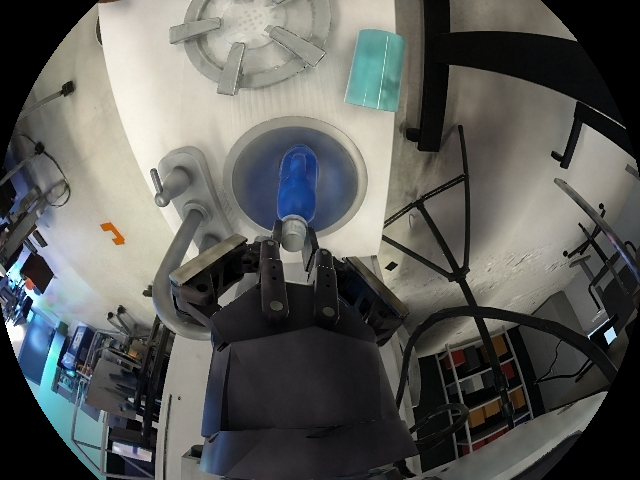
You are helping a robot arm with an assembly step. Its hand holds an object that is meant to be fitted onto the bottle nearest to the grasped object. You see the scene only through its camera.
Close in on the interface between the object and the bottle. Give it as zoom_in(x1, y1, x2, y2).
zoom_in(250, 170, 350, 270)
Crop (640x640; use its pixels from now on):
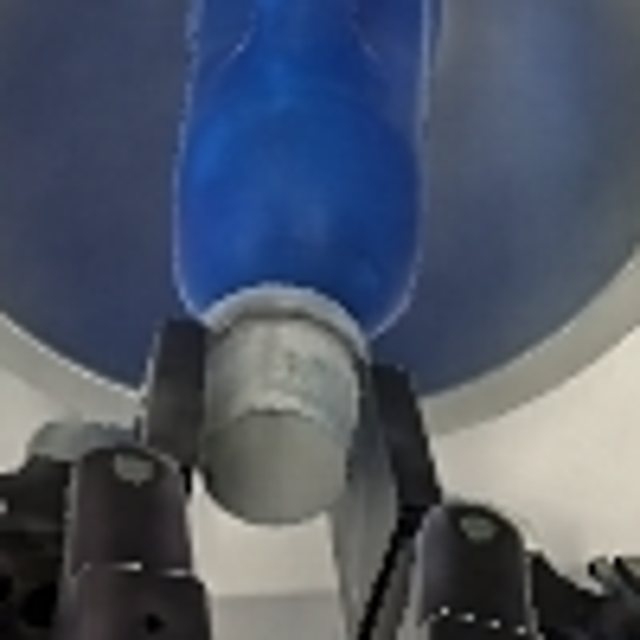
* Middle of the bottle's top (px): (294, 288)
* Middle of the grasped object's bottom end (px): (276, 363)
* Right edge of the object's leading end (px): (368, 367)
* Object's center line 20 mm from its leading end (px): (274, 450)
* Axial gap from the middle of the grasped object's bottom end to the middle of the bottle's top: 17 mm
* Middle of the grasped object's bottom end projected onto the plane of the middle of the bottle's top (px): (281, 287)
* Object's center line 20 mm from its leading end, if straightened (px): (270, 465)

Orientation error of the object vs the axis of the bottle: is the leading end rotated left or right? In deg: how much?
Left, 1°

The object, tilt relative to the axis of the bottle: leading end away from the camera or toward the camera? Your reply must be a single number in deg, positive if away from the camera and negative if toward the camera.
7
